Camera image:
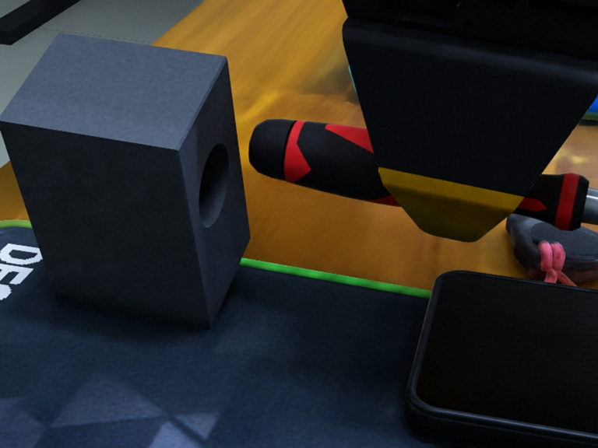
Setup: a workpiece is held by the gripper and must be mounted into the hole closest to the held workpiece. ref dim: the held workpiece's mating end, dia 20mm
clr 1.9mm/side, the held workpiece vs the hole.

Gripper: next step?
Move the workpiece 13.4 mm toward the bottom of the picture and 11.4 mm nearer to the camera. Then push it straight in.
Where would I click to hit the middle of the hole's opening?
(214, 185)
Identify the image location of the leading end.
(251, 143)
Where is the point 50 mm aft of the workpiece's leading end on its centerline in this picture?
(421, 175)
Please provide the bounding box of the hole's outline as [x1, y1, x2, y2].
[199, 142, 228, 227]
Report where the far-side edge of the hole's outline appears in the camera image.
(227, 186)
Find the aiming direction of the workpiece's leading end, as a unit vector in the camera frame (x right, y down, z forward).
[-0.95, -0.19, 0.23]
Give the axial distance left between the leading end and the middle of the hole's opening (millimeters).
5.2 mm
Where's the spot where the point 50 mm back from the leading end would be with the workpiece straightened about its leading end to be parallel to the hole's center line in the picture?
(422, 171)
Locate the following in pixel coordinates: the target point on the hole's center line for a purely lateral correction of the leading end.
(232, 188)
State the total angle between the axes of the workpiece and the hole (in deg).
1°
